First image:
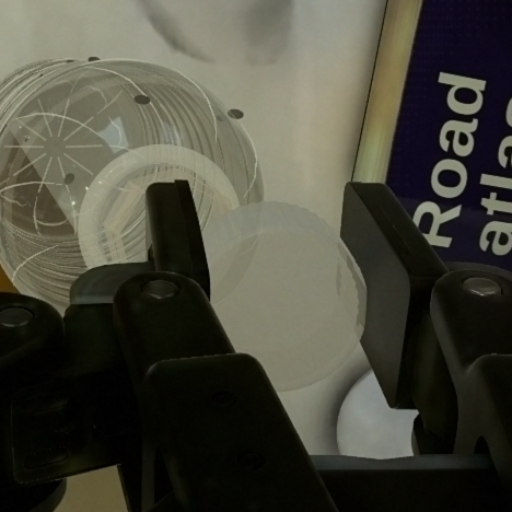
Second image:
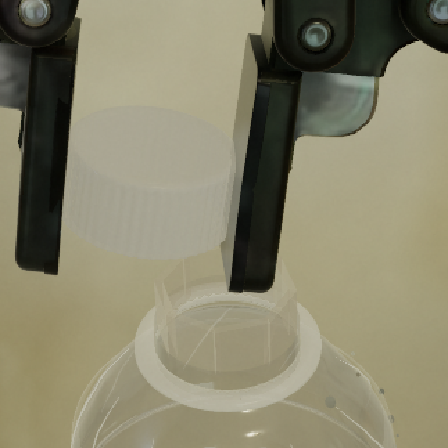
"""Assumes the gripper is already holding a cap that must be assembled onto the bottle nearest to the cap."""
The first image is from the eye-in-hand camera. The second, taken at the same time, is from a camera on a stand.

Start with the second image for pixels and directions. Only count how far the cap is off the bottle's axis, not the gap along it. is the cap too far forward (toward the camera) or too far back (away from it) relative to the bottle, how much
too far back, 6.2 mm
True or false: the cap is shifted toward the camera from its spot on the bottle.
False
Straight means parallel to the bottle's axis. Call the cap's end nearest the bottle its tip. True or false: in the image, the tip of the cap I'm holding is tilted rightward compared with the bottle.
False
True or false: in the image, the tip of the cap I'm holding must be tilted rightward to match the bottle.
True
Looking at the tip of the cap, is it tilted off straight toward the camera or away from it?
Toward
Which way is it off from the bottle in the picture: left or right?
Left
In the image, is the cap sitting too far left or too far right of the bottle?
Left
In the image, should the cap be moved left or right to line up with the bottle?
Right
